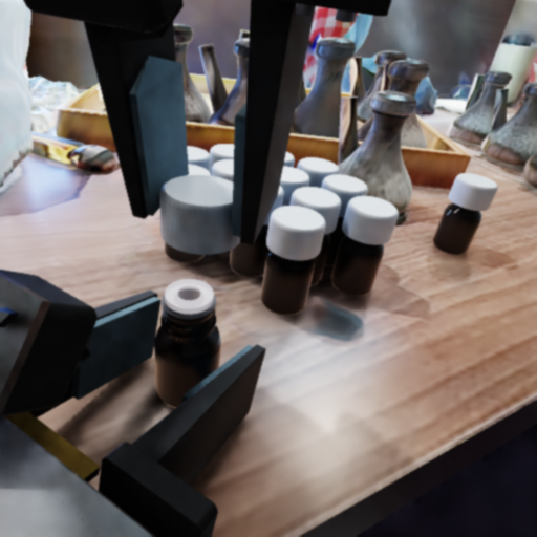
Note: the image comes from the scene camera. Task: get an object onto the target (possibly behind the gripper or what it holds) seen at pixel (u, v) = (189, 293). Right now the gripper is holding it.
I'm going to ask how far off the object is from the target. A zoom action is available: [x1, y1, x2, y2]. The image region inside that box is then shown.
[70, 160, 270, 360]
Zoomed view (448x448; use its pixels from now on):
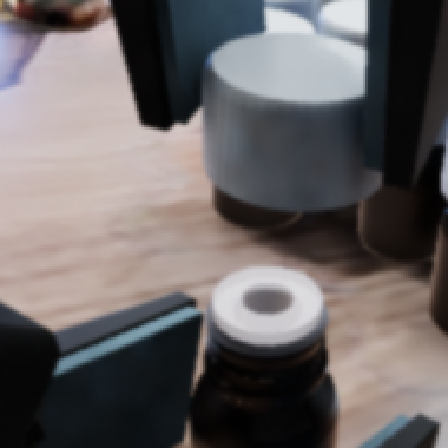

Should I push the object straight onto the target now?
No. Shift the object 3.6 mm left and 7.5 mm toward the camera. Then push it straight on.

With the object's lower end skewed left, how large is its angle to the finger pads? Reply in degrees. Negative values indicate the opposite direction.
0

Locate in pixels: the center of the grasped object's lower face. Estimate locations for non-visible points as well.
(296, 164)

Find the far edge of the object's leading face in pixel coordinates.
(296, 123)

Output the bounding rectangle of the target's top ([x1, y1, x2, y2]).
[212, 266, 322, 332]

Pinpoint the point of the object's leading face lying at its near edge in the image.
(295, 212)

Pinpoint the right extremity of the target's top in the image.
(323, 299)

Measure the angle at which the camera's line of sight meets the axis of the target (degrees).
52°

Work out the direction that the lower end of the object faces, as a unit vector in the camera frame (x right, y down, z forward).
[-0.13, 0.83, 0.54]

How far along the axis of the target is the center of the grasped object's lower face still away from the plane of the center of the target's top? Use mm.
19.7 mm

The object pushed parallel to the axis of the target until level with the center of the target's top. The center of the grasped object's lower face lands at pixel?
(292, 270)

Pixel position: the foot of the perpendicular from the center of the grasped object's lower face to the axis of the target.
(270, 189)

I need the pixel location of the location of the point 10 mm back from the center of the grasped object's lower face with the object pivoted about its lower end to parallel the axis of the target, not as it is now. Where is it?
(298, 104)
